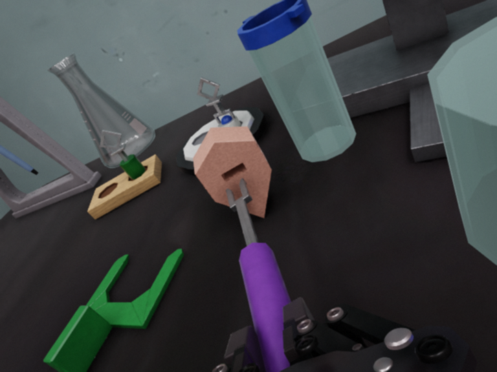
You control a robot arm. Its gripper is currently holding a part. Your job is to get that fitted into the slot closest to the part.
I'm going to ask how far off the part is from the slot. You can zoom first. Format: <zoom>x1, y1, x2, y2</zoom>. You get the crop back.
<zoom>170, 130, 270, 230</zoom>
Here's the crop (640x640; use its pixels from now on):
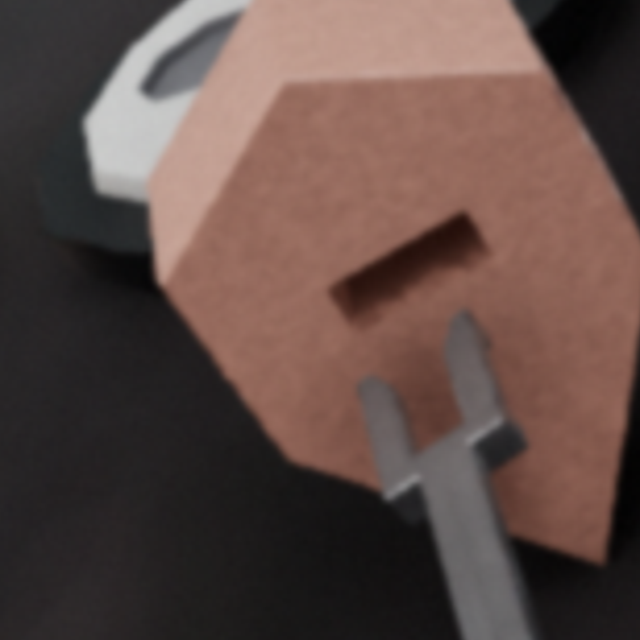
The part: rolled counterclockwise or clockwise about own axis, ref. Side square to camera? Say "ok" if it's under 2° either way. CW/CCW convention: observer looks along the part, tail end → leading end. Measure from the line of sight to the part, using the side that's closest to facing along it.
Counterclockwise
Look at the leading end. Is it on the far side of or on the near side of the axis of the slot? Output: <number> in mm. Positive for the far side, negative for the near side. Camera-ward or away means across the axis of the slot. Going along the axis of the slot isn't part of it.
8.2
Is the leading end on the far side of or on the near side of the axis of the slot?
Far side
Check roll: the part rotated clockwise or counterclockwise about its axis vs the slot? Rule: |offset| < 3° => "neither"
Counterclockwise
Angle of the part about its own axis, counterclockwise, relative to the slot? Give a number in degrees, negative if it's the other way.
6.5
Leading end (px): (421, 357)
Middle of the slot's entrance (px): (410, 272)
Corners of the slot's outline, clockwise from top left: (325, 288), (465, 209), (494, 256), (356, 334)
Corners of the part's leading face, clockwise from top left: (354, 383), (465, 305), (488, 332), (378, 409)
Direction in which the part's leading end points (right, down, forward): [-0.18, -0.50, 0.85]
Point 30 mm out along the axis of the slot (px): (457, 424)
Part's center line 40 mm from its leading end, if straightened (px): (487, 580)
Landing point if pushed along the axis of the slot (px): (417, 343)
